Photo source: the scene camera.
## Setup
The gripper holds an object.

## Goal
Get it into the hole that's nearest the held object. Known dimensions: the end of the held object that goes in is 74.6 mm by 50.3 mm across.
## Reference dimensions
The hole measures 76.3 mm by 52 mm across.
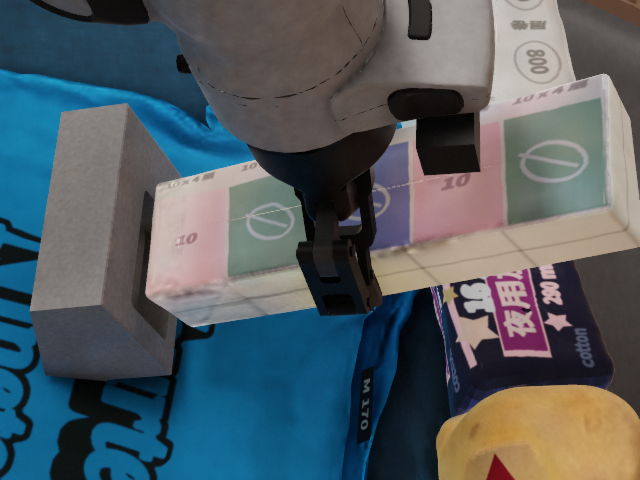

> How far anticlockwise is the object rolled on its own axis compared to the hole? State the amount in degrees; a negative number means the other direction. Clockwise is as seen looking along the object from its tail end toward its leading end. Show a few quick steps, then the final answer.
Across its leading end, its midline runs from (165, 312) to (177, 201)
Matched to the hole, that would run from (164, 312) to (178, 202)
So it's rolled about 2° anticlockwise
=> 2
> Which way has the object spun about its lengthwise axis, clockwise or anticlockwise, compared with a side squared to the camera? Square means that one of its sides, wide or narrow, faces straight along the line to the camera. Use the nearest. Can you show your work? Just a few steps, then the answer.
Across its leading end, its midline runs from (165, 312) to (177, 201)
Square to the camera, that would run from (184, 316) to (158, 196)
So it's rolled about 31° clockwise
=> Clockwise
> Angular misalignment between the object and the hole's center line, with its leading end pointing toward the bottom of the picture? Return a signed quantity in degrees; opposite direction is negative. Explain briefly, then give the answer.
Leading end at (171, 256)
50 mm back along its center line: (244, 240)
If it were straight, that would be at (252, 247)
The difference has a component of 8.0 px toward the top of the picture
At about 1.75 px/mm, that's 8.0 / 1.75 = 4.6 mm
Its tail end leans asin(4.6 / 50) = 5° that way, so its leading end points toward the bottom of the picture
=> 5
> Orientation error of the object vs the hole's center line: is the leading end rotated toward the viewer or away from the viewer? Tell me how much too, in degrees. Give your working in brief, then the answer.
If it were straight, the object would be seen about 68° from end-on
It's seen about 56° from end-on
Its tail end leans 68 - 56 = 12° toward the viewer, so its leading end points away from the viewer
=> Away, 12°
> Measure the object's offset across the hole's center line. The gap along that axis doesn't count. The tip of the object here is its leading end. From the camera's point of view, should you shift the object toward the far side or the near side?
The far side
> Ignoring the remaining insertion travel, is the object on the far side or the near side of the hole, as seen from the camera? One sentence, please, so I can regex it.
It is on the near side.
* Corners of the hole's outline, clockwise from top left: (144, 187), (177, 229), (165, 341), (130, 304)
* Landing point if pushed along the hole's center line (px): (150, 258)
